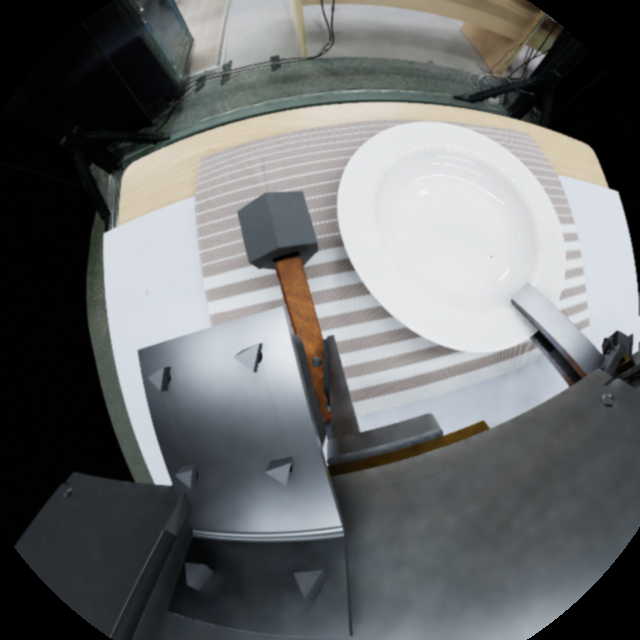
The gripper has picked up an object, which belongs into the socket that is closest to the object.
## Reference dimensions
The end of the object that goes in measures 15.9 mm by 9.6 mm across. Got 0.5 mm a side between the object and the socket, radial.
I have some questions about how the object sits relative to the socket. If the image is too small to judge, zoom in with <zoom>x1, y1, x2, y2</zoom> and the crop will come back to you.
<zoom>210, 240, 360, 390</zoom>
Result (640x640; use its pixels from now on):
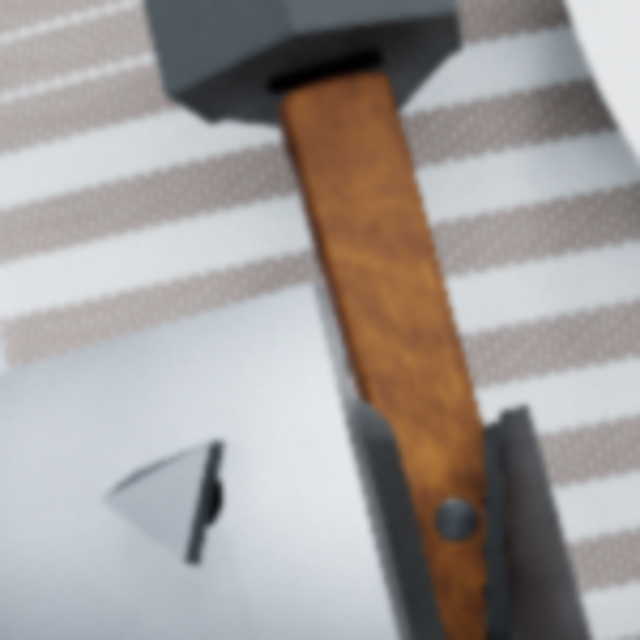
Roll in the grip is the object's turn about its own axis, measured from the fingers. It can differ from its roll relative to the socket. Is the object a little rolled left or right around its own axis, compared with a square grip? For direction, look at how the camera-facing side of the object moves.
Right
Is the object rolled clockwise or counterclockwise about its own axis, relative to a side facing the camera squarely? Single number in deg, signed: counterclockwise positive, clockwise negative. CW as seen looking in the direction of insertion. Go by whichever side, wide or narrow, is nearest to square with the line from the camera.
-3.0
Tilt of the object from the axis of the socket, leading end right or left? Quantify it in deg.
0.7° left
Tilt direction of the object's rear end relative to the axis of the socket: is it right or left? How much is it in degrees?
0.7° right
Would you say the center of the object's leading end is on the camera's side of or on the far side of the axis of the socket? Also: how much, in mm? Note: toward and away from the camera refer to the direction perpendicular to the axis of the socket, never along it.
Unclear from this view: somewhere between 9.0 mm to the camera's side and 3.0 mm to the far side. A closer look or another angle would help.
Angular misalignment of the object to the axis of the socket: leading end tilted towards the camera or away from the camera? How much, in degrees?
1.4° away
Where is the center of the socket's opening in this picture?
[323, 72]
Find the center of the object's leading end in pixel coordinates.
[327, 86]
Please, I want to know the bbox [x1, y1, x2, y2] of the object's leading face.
[275, 63, 381, 106]
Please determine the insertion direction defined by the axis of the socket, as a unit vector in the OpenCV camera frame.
[-0.26, -0.96, -0.03]
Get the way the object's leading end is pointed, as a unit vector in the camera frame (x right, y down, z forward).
[-0.28, -0.96, -0.01]
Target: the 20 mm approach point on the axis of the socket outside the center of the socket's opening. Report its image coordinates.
[360, 208]
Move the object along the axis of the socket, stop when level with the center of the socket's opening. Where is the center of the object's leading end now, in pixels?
[323, 68]
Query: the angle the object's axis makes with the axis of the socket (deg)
1.6
